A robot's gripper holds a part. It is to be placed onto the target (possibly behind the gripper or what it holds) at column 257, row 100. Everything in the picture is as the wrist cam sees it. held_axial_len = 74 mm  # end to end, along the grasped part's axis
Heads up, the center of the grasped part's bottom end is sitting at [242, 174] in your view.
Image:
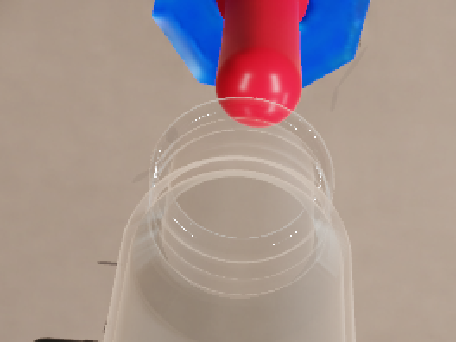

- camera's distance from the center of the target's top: 22.2 cm
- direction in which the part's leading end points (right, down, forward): [0.01, -0.47, 0.88]
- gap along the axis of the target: 27.9 mm
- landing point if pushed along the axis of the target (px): [247, 81]
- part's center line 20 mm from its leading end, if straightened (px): [237, 256]

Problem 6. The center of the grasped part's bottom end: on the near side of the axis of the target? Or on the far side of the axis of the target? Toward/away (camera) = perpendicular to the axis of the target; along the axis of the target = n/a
near side

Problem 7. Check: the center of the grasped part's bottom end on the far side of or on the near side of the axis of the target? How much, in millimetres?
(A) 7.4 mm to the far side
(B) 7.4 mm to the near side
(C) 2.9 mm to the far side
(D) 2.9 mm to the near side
D

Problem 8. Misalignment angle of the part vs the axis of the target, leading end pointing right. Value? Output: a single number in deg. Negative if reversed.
+0.4

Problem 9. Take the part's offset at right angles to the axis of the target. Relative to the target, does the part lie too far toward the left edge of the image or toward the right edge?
It lies too far toward the left edge.

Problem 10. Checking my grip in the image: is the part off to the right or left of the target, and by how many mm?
Left, 1.6 mm

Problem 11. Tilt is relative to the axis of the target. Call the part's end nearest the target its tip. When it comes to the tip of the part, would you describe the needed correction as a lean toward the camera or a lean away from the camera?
Away

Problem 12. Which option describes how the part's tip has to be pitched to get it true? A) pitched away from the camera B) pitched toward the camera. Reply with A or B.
A
